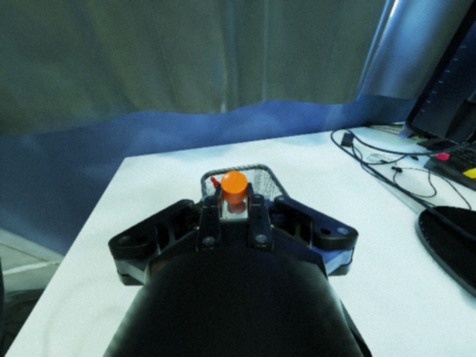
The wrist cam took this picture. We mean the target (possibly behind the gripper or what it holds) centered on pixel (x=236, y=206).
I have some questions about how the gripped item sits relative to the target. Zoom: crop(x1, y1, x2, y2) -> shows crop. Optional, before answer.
crop(180, 140, 280, 240)
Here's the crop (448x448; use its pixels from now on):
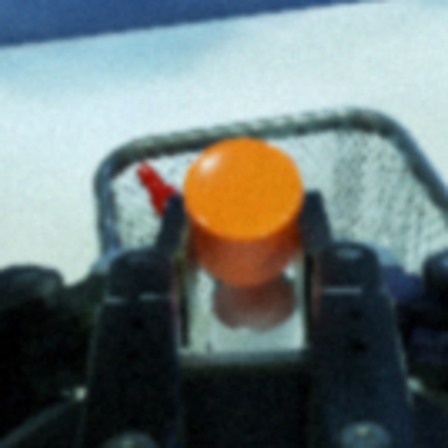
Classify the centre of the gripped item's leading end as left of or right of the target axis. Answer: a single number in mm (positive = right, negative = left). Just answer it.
-1.6
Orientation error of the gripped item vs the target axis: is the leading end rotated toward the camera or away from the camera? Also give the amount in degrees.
Away, 20.9°
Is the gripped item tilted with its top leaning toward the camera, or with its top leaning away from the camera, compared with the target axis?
Toward
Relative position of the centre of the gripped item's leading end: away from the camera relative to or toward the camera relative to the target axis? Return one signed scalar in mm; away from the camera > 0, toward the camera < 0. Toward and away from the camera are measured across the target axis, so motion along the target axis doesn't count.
+7.2
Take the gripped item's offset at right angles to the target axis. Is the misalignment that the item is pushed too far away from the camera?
Yes
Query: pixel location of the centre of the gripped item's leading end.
(245,236)
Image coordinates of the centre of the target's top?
(254,296)
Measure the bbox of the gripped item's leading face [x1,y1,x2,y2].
[191, 190, 299, 286]
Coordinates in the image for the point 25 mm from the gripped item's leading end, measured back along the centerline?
(243,186)
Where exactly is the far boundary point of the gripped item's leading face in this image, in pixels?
(243,190)
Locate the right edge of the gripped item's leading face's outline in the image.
(299,234)
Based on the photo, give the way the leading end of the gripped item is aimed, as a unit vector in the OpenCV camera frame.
[0.01, 0.52, 0.85]
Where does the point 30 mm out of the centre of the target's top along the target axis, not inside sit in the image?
(251,208)
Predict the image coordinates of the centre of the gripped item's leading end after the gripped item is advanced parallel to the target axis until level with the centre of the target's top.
(247,276)
